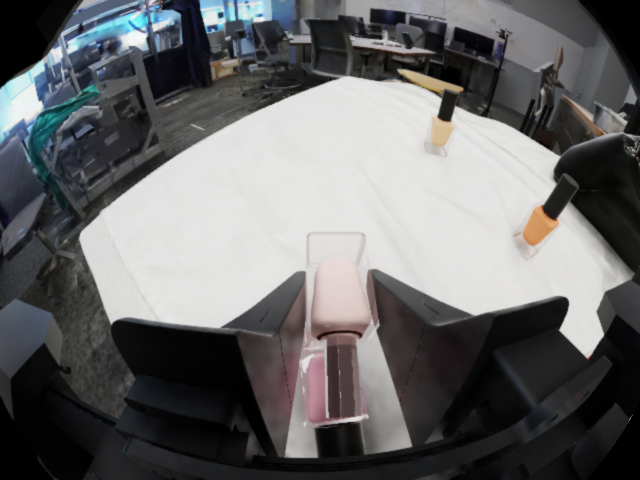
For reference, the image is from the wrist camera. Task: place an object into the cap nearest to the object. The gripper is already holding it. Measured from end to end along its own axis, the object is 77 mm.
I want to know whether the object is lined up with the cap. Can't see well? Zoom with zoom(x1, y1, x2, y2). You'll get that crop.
zoom(270, 320, 410, 460)
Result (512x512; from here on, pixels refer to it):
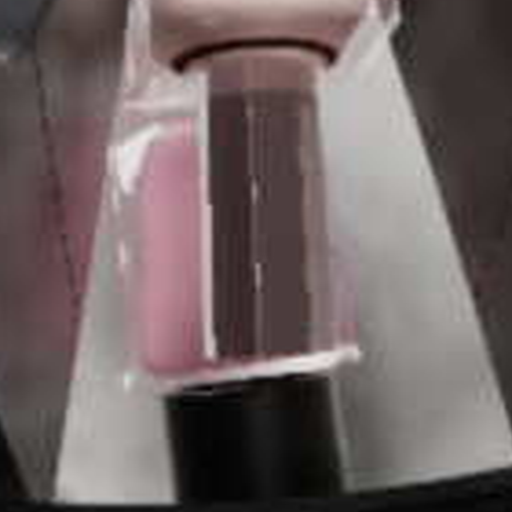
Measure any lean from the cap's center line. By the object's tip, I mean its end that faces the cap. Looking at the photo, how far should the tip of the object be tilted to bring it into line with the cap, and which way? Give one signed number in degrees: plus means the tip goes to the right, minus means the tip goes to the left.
5°
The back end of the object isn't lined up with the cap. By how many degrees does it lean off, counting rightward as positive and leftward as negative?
+5°
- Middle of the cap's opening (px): (246, 382)
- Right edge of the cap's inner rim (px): (319, 372)
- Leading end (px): (269, 355)
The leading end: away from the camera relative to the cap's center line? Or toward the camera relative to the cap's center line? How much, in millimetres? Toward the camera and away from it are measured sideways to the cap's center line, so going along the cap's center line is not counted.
Hard to tell from this view: somewhere between 13 mm toward and 12 mm away. A closer look or another angle would help.
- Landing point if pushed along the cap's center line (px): (272, 379)
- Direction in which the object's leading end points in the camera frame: [0.02, 0.77, -0.63]
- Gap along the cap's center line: 3 mm
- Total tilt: 5°
